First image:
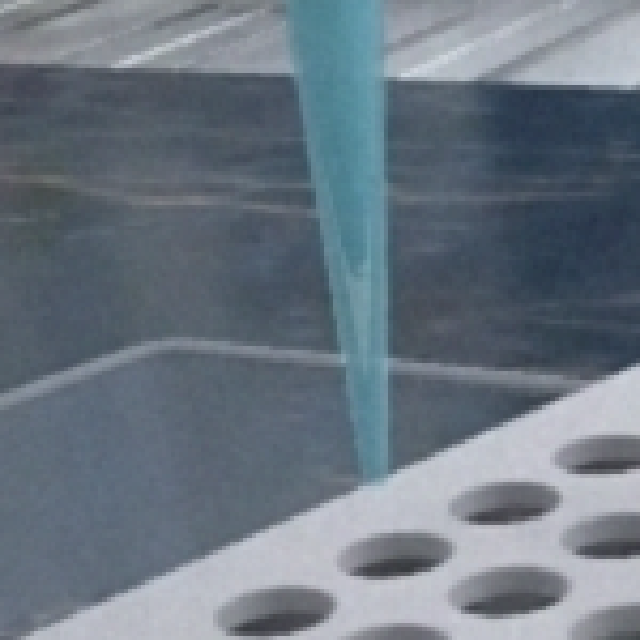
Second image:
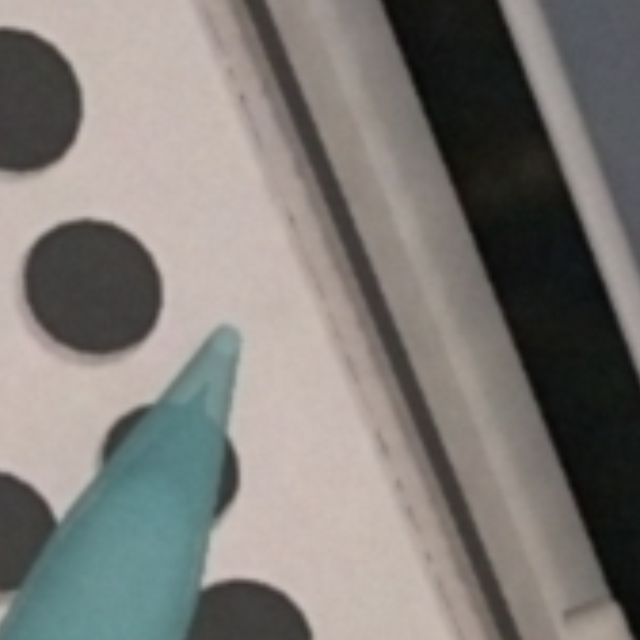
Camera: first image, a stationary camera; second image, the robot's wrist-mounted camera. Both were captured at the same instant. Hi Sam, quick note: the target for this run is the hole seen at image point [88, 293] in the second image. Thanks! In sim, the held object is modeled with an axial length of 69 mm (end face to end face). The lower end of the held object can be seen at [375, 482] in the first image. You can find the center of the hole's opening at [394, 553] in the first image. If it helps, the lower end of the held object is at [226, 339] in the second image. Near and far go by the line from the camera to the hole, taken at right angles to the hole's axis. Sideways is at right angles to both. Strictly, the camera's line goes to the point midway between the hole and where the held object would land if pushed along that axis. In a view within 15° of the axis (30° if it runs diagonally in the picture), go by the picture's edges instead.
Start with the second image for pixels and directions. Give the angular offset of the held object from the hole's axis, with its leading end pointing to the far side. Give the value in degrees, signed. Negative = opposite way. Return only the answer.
-1
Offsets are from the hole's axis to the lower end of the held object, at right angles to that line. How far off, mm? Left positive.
-7.3 mm
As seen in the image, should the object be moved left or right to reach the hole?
Left
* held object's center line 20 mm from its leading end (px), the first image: [350, 202]
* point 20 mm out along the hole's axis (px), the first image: [362, 266]
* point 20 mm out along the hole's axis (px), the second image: [11, 400]
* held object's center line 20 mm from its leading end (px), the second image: [168, 465]
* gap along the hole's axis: 2.2 mm
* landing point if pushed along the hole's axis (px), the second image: [231, 328]
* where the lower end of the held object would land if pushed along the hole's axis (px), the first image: [379, 512]
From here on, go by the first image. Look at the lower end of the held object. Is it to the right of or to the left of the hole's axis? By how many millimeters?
0.7 mm left
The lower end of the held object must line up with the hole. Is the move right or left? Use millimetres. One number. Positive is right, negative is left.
+0.7
